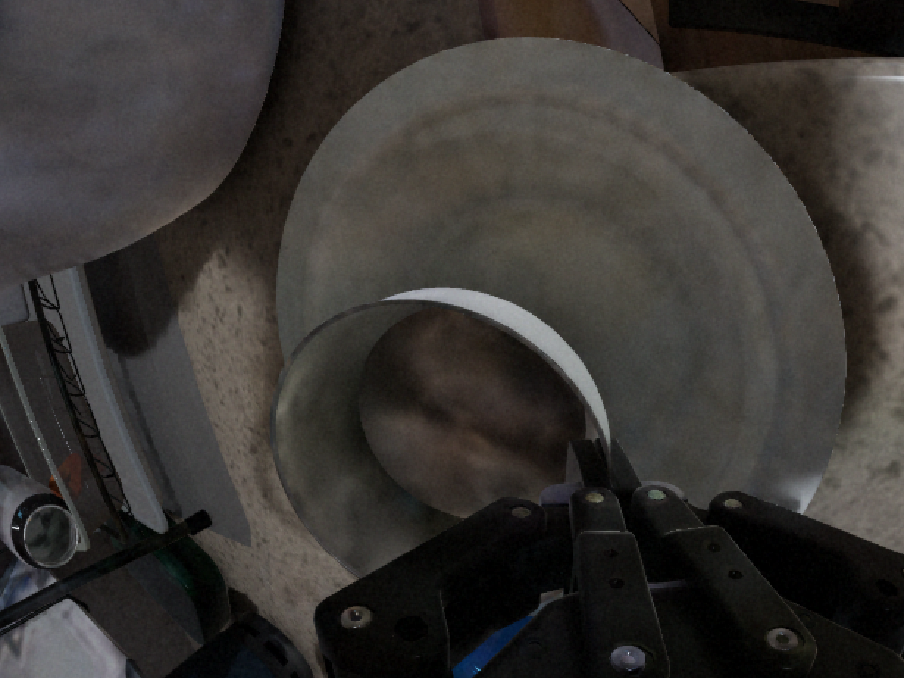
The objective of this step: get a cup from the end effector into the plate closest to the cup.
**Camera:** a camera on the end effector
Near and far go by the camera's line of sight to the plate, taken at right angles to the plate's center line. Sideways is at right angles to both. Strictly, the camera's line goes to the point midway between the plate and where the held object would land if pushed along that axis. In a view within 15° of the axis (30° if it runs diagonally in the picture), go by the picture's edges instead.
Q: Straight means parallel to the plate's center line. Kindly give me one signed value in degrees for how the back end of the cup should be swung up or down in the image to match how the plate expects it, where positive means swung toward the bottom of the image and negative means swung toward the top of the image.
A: -8.4°

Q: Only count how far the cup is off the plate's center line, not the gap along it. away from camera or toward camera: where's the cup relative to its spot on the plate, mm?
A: away from camera, 15.5 mm

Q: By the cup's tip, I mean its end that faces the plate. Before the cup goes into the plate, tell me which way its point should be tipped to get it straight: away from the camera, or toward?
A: Toward

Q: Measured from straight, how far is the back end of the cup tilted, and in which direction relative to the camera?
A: 9.7°, toward the camera

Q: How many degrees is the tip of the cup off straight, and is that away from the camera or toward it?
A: 9.7°, away from the camera

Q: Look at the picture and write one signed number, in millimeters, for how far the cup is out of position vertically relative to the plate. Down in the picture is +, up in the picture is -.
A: +4.3 mm
